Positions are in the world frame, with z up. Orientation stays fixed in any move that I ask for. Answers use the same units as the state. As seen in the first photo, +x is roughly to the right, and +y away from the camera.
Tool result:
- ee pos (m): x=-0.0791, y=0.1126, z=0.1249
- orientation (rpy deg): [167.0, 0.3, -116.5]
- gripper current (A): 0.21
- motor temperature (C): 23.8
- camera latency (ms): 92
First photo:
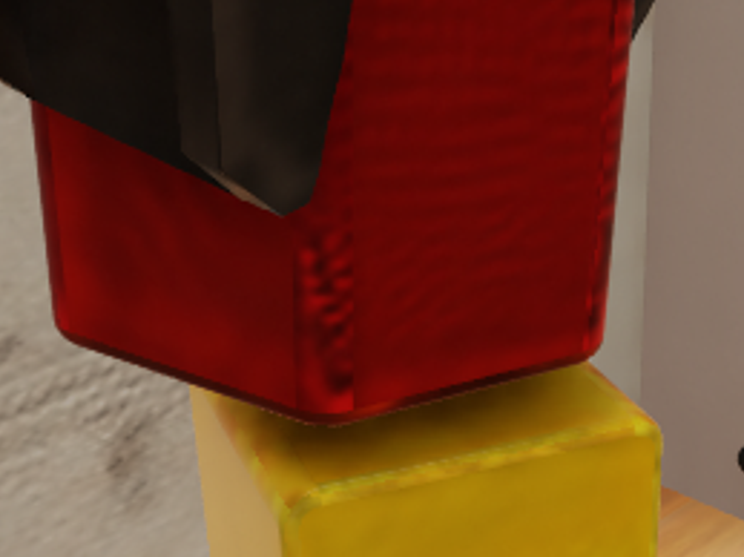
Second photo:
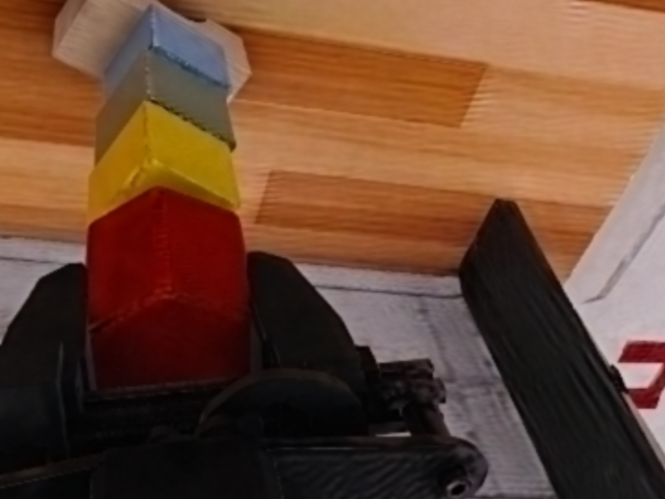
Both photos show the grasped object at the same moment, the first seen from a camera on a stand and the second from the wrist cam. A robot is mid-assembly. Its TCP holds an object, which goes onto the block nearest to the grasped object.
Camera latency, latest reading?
92 ms

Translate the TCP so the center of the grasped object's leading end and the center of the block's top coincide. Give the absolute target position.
x=-0.0738, y=0.1100, z=0.1200

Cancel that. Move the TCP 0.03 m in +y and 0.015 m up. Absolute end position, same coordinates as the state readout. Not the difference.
x=-0.0791, y=0.1426, z=0.1399
